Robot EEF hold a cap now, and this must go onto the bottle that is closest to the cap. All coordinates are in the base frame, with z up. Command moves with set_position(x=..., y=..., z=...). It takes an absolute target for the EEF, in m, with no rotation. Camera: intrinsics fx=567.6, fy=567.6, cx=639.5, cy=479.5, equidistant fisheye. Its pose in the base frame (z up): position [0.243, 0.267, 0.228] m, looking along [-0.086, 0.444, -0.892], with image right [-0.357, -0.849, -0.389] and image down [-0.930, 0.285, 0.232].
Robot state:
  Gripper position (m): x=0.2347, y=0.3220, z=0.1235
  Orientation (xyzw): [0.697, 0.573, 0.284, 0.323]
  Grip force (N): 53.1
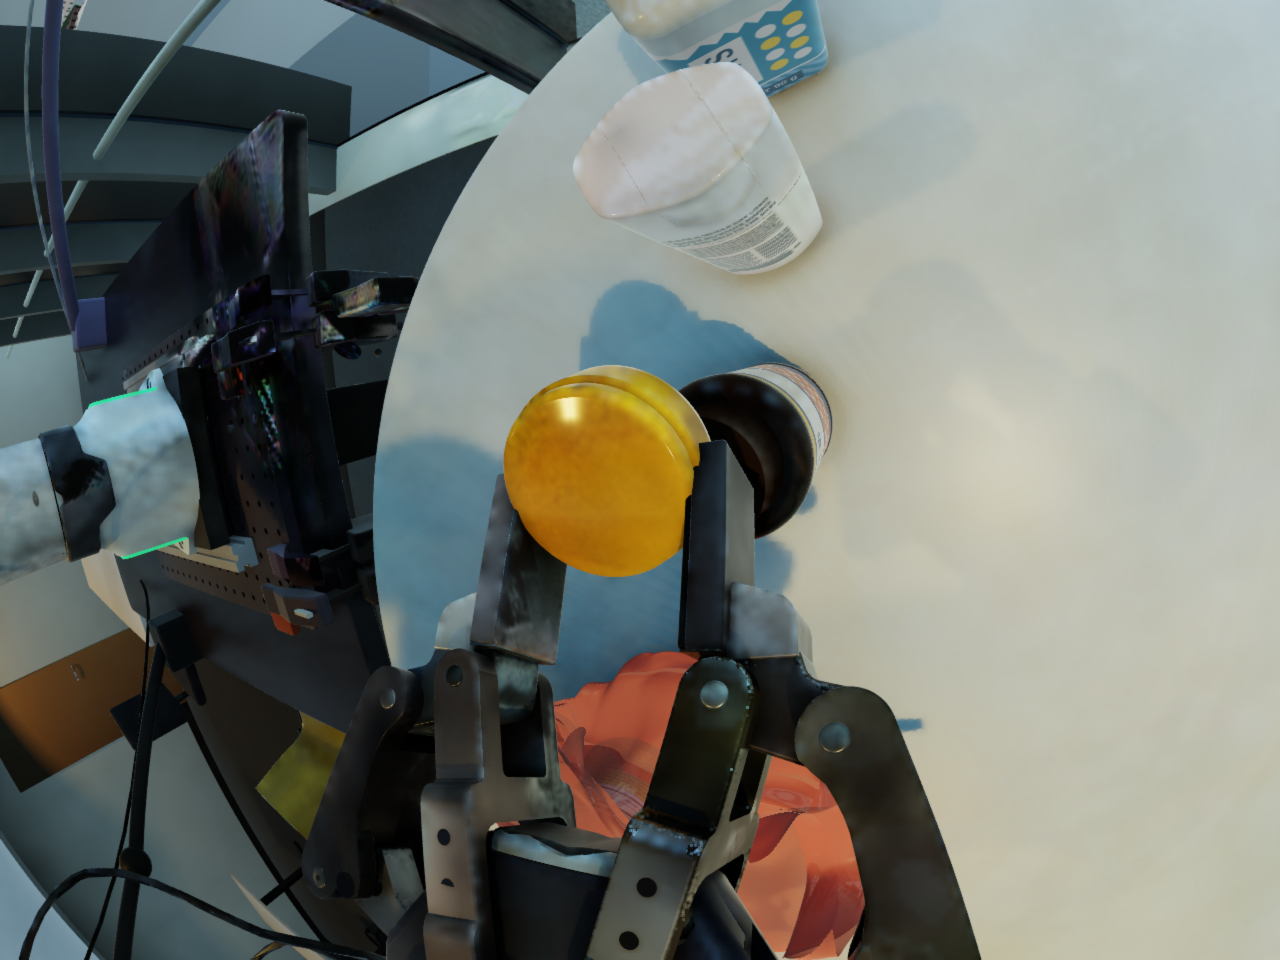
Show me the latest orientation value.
[0.697, 0.573, 0.284, 0.323]
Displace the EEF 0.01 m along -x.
set_position(x=0.2247, y=0.3220, z=0.1235)
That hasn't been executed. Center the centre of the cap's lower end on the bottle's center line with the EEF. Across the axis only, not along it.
set_position(x=0.2223, y=0.3150, z=0.1235)
